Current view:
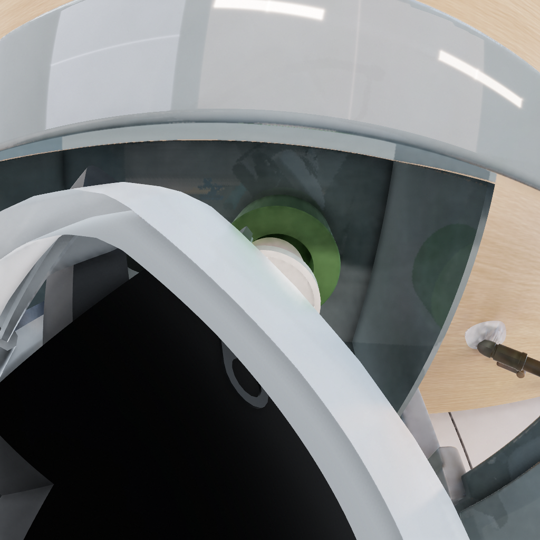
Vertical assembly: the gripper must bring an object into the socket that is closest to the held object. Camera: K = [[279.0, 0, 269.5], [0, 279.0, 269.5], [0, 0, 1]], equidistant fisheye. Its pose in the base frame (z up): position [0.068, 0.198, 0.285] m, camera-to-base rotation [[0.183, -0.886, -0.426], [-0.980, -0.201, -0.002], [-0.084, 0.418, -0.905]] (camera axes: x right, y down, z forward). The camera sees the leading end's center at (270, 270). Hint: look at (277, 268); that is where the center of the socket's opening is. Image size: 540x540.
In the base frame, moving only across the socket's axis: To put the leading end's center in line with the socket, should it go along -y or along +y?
-y

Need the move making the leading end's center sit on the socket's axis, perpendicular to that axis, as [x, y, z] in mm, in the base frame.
[-2.4, -4.2, 0.0]

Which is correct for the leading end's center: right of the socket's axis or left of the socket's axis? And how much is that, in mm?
Left, 4.1 mm

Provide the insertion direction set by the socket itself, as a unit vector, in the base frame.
[0.00, 0.00, -1.00]

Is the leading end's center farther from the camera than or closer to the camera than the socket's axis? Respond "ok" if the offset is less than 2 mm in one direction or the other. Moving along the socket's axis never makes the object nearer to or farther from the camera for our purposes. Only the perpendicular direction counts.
Closer

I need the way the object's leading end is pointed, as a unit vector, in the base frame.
[-0.08, -0.01, -1.00]
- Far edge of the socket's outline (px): (271, 299)
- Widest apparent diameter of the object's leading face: 67 px
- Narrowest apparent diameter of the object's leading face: 63 px
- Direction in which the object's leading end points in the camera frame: [0.08, -0.34, 0.94]
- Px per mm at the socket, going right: 1.5
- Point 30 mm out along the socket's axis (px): (274, 289)
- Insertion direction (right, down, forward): [0.08, -0.42, 0.90]
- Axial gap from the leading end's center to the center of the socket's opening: 9.5 mm
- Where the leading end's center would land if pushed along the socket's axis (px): (271, 264)
